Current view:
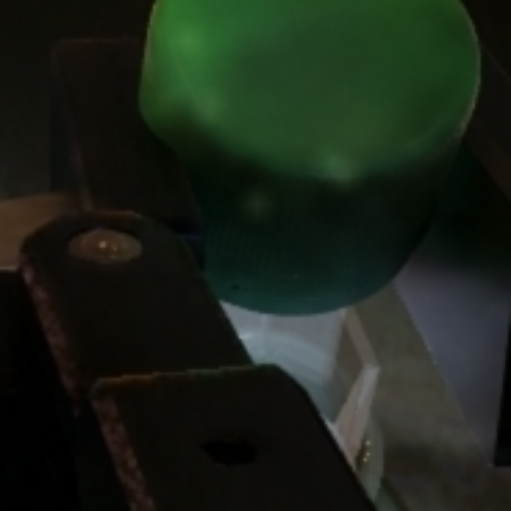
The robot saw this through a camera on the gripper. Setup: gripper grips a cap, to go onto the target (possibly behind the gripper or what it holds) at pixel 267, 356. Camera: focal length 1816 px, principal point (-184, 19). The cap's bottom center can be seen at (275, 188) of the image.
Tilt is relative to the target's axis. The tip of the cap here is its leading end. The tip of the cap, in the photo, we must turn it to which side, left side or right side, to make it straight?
right

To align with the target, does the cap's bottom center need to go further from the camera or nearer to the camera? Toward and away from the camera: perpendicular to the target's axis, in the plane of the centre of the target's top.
nearer
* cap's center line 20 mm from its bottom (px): (310, 56)
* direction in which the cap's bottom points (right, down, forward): [0.07, 0.59, 0.81]
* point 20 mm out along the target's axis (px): (281, 258)
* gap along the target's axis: 26.1 mm
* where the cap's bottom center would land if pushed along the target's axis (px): (258, 322)
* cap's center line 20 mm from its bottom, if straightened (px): (291, 58)
